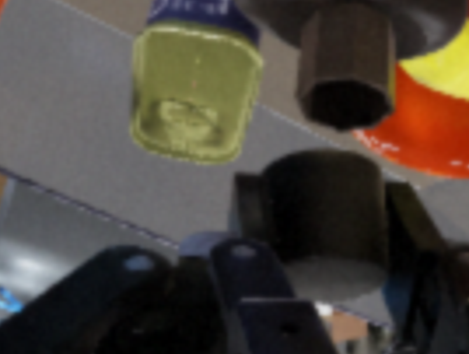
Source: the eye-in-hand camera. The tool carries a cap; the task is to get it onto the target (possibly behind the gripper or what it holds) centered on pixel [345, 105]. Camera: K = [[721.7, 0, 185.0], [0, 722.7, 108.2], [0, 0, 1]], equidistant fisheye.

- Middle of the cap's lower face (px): [319, 180]
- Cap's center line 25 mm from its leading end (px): [323, 278]
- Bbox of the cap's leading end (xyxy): [257, 147, 382, 209]
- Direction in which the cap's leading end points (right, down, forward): [0.06, -0.82, 0.57]
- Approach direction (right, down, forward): [0.17, -0.82, 0.54]
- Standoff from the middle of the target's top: 19 mm
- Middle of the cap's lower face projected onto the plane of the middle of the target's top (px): [325, 113]
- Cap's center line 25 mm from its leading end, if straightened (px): [310, 278]

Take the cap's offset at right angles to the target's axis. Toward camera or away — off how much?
4 mm away from the camera.

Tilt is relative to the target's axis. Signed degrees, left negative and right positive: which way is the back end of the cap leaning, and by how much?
+7°

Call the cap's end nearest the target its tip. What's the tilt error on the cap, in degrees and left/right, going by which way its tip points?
7° left
